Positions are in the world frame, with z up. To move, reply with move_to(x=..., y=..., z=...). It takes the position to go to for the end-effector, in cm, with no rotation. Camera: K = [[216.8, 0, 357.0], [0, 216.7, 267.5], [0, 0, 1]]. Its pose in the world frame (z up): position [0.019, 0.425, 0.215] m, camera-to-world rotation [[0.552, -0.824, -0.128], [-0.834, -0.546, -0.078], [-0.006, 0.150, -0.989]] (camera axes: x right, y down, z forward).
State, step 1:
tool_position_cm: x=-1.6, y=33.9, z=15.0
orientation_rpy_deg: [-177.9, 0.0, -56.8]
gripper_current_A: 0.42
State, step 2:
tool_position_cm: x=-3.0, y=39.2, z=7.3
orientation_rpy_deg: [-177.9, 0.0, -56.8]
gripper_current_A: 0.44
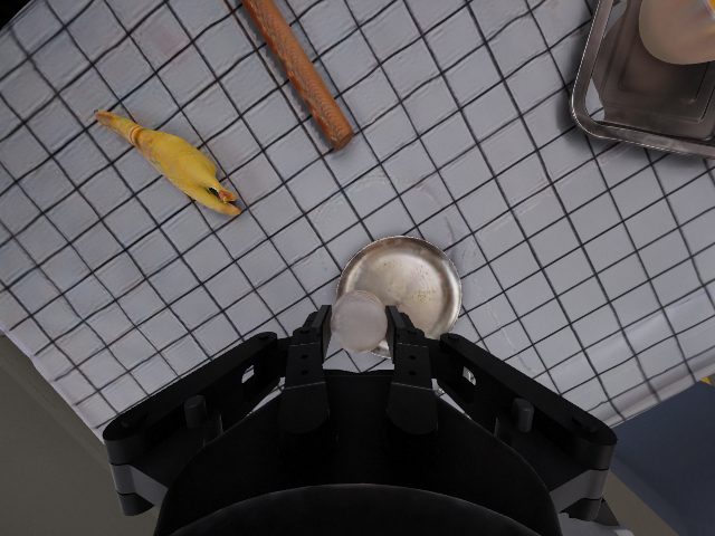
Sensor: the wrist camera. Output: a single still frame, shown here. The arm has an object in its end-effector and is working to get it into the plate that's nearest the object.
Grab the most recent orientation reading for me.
[-177.9, 0.0, -56.8]
